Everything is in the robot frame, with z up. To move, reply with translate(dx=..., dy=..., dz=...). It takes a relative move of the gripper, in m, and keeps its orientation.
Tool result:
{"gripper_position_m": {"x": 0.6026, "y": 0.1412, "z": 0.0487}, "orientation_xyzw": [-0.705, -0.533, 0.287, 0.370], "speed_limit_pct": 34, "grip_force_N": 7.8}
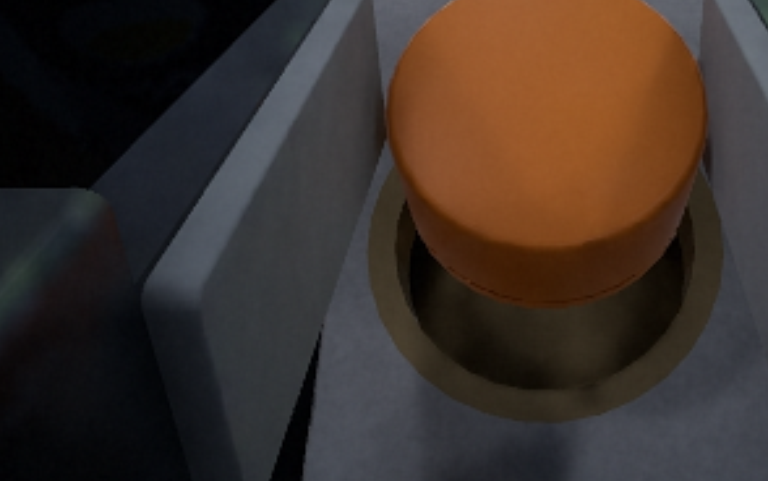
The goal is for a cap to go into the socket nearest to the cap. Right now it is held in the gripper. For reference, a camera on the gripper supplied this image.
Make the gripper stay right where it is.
translate(dx=0.0000, dy=0.0000, dz=0.0000)
